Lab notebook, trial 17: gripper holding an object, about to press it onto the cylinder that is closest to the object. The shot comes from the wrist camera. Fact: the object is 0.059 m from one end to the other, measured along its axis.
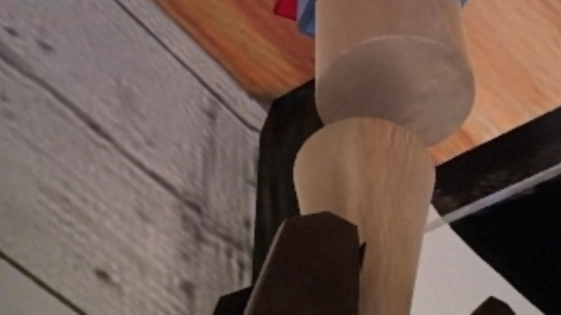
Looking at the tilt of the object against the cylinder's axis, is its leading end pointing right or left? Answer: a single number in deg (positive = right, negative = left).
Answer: 1

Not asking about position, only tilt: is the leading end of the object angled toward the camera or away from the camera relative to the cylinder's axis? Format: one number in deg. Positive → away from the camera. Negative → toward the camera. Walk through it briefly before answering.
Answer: If it were straight, the object would be seen about 45° from end-on
It's seen about 37° from end-on
Its rear end leans 45 - 37 = 8° toward the camera, so its leading end points away from the camera
Answer: 8

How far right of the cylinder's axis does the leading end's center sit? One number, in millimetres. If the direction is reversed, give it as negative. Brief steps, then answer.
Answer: Leading end at (363, 173), cylinder at (394, 99)
Gap along the axis ≈ 16.1 mm
Pushed straight on, it lands at (360, 112)
Its miss has a component of 35.0 px left
Scale that way ≈ 5.45 px/mm
Offset = 35.0 / 5.45 = 6.4 mm
Answer: -6.4

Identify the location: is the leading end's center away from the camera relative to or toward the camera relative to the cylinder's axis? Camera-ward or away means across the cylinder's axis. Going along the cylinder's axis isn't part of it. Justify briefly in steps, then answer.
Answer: Leading end at (363, 173), cylinder at (394, 99)
Gap along the axis ≈ 16.1 mm
Pushed straight on, it lands at (360, 112)
Its miss has a component of 10.4 px away from the camera
Scale that way ≈ 4.06 px/mm
Offset = 10.4 / 4.06 = 2.6 mm
Answer: Away

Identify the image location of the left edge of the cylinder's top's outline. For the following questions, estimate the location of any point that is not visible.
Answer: (314, 104)

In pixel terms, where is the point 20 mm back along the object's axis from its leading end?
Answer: (364, 251)

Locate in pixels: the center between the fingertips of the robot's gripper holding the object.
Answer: (381, 296)

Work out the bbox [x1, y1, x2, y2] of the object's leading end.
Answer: [293, 115, 434, 227]

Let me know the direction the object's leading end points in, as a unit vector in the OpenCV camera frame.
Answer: [0.09, -0.53, 0.85]

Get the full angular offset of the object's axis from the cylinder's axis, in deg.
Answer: 8°
